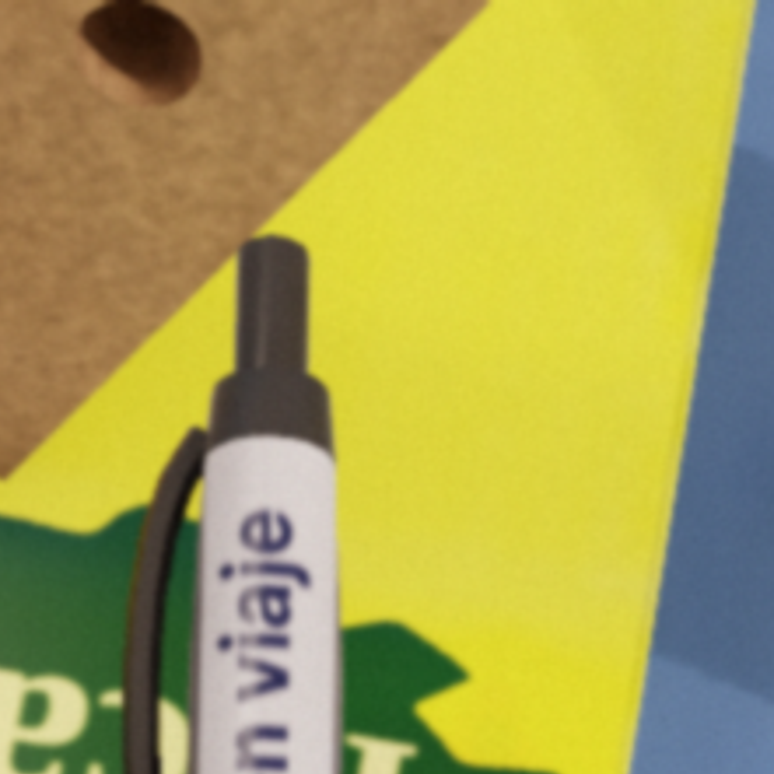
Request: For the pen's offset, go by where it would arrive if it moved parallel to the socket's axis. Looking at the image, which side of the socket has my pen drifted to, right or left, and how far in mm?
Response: Right, 10.1 mm
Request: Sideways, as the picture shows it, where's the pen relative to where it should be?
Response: Too far right
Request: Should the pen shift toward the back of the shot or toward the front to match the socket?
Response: Toward the back
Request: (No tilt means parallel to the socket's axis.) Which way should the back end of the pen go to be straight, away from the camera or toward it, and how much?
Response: Toward the camera, 3 degrees.
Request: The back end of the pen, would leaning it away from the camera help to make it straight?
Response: No
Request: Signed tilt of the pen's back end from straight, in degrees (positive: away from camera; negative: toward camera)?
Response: +3°
